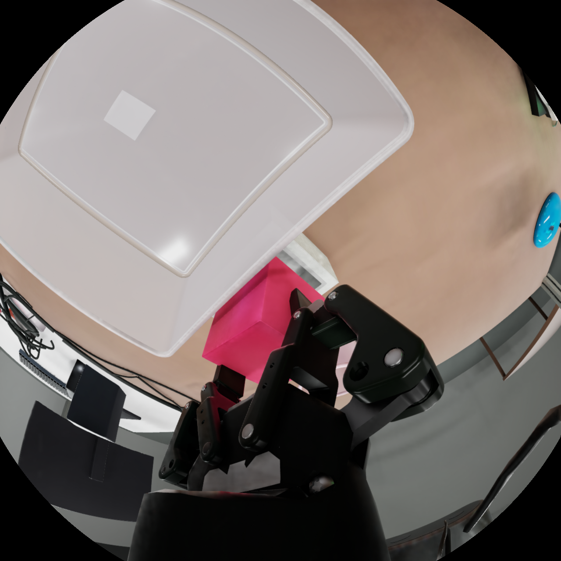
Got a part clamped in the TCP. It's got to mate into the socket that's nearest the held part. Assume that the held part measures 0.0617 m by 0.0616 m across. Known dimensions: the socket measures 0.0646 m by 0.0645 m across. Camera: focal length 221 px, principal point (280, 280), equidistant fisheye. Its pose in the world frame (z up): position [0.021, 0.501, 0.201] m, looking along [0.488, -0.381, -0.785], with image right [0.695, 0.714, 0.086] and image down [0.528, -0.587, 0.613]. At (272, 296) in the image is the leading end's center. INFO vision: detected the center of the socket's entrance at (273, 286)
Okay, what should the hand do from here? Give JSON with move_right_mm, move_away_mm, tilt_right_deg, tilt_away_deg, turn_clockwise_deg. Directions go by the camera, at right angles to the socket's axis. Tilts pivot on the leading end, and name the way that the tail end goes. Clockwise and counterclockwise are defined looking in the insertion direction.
{"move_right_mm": 1.2, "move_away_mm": 5.6, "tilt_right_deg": 8, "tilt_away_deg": -2, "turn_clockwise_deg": 1}

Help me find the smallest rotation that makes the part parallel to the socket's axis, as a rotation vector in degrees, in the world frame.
[-7, 4, 0]

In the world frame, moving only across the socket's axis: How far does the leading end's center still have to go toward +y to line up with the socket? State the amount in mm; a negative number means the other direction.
-2.8

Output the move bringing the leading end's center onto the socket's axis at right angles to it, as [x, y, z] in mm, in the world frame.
[5.0, -2.8, 0.0]

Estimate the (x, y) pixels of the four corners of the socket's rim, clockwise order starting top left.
(223, 288), (272, 241), (321, 283), (273, 319)

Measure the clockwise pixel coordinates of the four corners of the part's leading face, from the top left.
(221, 294), (271, 251), (325, 298), (273, 328)

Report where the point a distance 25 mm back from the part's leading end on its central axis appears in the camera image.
(269, 319)

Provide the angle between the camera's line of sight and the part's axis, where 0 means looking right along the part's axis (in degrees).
44

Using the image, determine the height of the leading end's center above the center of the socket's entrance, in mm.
20.0

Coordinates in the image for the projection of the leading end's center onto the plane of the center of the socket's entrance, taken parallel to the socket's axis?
(271, 281)

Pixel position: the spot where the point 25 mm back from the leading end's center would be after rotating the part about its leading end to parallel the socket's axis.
(274, 318)
